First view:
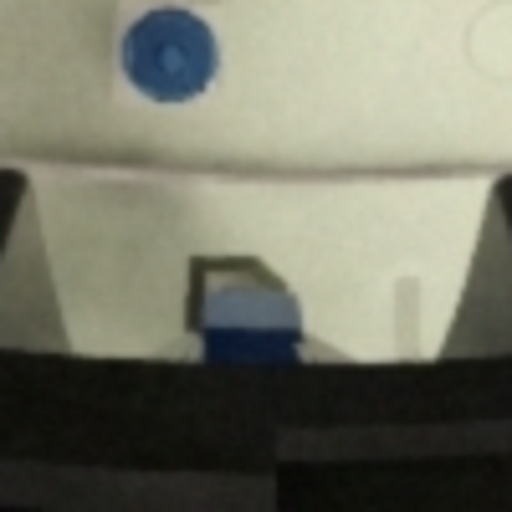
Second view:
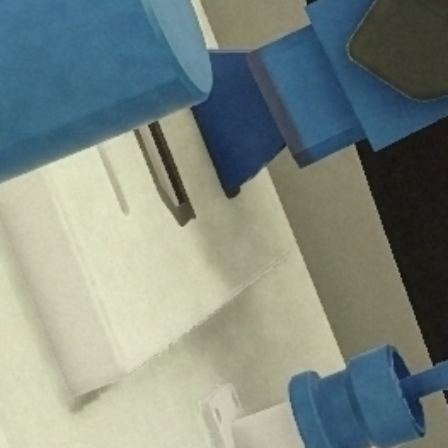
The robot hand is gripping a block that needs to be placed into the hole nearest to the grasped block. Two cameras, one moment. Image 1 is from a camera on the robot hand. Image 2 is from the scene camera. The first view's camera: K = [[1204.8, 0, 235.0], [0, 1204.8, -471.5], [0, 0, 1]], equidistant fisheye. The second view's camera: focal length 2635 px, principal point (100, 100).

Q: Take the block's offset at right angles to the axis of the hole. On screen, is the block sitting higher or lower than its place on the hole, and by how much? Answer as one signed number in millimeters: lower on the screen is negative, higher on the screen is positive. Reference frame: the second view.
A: -2.2 mm
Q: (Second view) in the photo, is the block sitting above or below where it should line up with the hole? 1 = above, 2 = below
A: 2
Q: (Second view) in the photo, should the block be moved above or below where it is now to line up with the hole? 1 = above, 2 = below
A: 1
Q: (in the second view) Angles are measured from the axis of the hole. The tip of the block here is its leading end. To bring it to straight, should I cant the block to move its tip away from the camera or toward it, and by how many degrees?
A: Tip away from the camera, 5°
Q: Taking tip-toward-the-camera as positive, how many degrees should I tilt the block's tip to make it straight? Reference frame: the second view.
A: -5 degrees
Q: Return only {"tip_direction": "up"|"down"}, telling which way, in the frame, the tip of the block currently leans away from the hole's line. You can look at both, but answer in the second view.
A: {"tip_direction": "down"}
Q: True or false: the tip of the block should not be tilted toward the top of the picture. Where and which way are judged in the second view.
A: False
